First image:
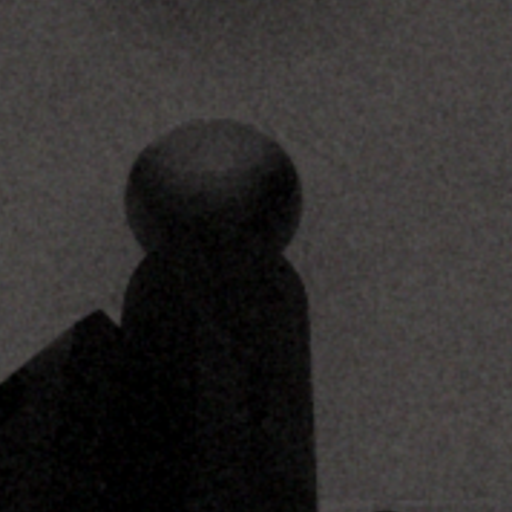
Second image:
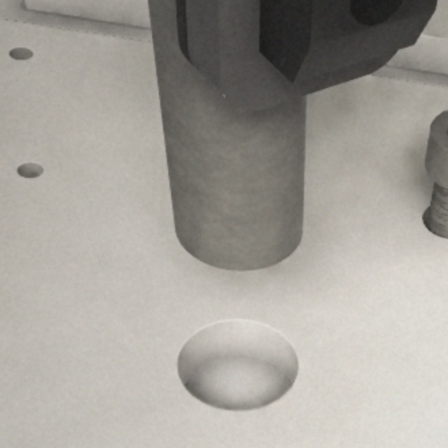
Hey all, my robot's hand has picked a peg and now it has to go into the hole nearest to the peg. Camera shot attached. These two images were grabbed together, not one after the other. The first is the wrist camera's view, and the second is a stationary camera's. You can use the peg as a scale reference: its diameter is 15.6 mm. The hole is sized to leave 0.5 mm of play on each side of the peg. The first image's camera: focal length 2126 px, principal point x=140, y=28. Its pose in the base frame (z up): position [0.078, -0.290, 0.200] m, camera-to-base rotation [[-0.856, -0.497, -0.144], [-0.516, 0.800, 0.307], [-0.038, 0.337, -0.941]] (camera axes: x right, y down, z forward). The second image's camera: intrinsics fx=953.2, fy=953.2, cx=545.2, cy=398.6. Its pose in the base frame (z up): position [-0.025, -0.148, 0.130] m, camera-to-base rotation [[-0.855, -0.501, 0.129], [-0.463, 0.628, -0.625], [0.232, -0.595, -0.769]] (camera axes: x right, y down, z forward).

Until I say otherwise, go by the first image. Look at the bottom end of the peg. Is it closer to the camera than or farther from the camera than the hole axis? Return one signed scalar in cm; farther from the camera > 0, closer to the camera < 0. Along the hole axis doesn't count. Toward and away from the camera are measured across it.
-0.16
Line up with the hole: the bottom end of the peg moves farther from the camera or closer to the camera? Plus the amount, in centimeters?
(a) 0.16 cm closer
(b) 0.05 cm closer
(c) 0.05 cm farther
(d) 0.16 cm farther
d
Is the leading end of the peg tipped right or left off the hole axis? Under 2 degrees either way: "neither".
neither
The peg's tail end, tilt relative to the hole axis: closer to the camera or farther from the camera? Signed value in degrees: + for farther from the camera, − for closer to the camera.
+1
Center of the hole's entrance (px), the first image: x=213, y=201
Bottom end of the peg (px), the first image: x=215, y=310
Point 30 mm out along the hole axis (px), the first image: x=211, y=352
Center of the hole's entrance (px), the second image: x=238, y=363
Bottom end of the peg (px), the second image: x=240, y=228
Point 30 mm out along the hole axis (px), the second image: x=235, y=211
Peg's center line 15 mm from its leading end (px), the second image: x=236, y=134
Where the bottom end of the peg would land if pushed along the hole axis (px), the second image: x=242, y=355
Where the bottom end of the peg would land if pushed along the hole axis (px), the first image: x=217, y=185
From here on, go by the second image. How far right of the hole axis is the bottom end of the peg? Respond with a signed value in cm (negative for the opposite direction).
+0.06
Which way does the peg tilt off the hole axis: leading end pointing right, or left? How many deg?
Right, 1 degree
